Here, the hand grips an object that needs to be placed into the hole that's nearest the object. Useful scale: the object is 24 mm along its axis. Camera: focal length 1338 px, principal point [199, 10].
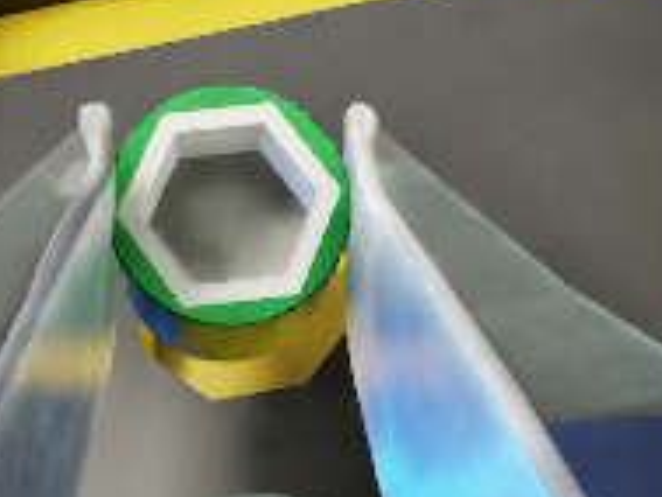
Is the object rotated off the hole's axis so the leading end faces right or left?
Left
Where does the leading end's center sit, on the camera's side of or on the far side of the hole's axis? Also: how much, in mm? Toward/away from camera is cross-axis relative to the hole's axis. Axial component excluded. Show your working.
Leading end at [224, 256], hole at [245, 290]
Gap along the axis ≈ 8.2 mm
Pushed straight in, it lands at [239, 293]
Its miss has a component of 1.4 px towards the camera
Scale that way ≈ 7.96 px/mm
Offset = 1.4 / 7.96 = 0.2 mm
Answer: 0.2 mm to the camera's side
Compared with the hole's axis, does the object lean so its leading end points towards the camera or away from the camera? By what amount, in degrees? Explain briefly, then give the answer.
If it were straight, the object would be seen about 32° from end-on
It's seen about 11° from end-on
Its upper end leans 32 - 11 = 21° towards the camera, so its leading end points away from the camera
Answer: 21 degrees away
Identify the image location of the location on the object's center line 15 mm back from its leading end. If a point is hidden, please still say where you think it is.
[227, 224]
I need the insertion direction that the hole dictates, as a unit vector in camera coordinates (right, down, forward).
[0.21, 0.64, 0.74]
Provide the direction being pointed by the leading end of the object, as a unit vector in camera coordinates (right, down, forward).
[0.00, 0.37, 0.93]
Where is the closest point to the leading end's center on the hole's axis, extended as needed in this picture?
[230, 252]
